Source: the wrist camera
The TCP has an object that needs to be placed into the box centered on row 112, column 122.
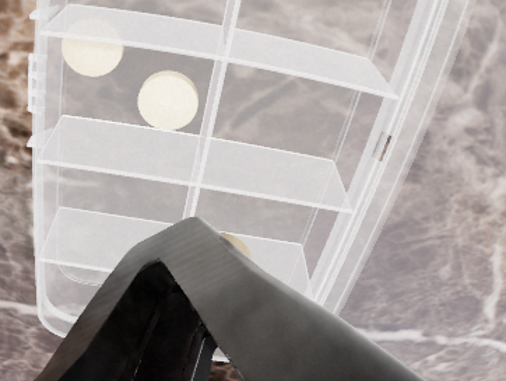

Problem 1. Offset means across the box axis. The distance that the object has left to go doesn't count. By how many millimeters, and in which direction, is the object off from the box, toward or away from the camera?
24 mm away from the camera
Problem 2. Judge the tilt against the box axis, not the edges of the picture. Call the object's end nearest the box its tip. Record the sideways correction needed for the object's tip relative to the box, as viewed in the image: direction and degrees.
Left, 11°
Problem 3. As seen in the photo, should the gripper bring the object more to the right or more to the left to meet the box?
It should bring it more to the left.
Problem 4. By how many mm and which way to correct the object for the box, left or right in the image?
20 mm left
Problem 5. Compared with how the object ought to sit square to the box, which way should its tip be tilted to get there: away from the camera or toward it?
Away from the camera
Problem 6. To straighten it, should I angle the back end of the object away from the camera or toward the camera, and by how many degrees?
Toward the camera, 7 degrees
